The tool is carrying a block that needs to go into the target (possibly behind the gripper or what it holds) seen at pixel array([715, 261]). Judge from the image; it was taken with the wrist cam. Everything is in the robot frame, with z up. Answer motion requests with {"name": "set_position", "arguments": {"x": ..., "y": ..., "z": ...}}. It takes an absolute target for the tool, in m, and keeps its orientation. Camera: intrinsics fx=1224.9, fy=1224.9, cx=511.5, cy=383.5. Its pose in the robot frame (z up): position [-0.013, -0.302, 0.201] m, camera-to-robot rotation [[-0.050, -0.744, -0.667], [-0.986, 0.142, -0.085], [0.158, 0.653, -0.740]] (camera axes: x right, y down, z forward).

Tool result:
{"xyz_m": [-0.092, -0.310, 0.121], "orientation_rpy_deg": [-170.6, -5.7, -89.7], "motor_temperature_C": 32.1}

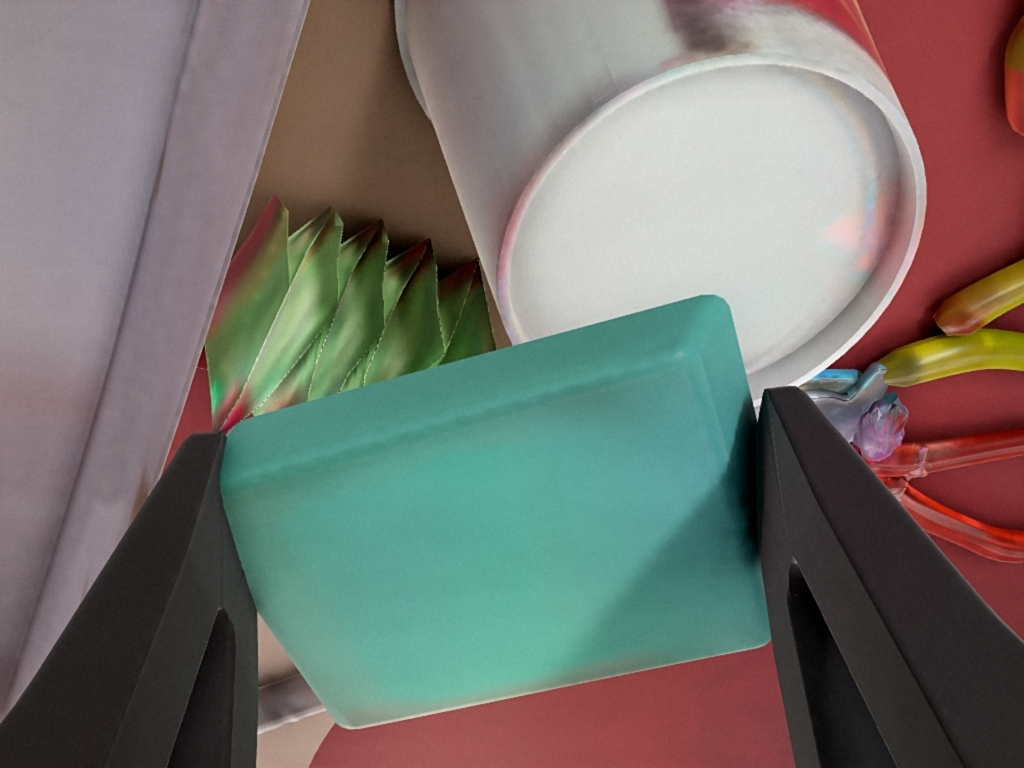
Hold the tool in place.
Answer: {"name": "set_position", "arguments": {"x": -0.092, "y": -0.310, "z": 0.121}}
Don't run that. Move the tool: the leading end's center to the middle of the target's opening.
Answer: {"name": "set_position", "arguments": {"x": -0.092, "y": -0.339, "z": 0.086}}
